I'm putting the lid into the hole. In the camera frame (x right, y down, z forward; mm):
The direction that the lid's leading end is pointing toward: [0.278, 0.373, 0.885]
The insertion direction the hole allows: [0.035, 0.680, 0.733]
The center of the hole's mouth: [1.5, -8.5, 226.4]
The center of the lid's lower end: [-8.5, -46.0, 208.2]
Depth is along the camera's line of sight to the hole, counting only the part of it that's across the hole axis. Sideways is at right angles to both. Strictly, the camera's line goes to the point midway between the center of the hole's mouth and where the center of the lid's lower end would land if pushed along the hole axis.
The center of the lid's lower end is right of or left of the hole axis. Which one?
Left
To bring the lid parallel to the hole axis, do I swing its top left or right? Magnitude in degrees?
Right, 15 deg
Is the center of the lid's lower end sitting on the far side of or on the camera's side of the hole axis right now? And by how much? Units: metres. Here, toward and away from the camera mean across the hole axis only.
Far side, 0.0155 m
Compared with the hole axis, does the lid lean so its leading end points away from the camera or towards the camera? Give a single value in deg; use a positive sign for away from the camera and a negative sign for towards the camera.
19
